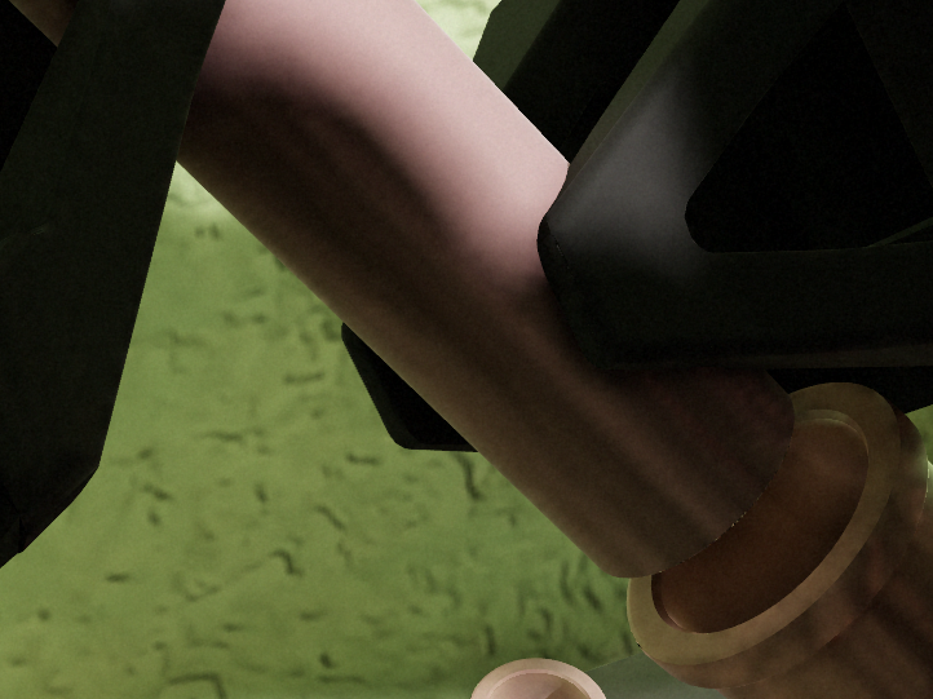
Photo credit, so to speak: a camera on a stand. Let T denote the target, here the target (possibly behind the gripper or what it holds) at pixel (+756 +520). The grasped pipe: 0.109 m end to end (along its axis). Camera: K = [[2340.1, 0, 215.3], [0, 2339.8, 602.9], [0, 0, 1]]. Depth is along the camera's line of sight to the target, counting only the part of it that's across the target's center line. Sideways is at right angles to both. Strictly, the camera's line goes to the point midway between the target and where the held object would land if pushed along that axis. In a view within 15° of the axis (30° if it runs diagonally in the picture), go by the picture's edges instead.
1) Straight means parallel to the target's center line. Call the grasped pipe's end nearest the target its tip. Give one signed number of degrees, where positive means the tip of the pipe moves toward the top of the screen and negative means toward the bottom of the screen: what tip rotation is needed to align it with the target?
4
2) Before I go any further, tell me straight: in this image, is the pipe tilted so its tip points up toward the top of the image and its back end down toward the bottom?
No
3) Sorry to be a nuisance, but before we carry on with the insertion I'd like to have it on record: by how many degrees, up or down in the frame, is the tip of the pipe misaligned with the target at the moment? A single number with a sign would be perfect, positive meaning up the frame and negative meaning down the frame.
-4°
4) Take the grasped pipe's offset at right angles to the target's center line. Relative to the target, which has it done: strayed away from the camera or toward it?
toward
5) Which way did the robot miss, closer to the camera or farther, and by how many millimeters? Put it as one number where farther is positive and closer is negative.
-1.5 mm
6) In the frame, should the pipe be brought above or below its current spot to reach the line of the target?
Above
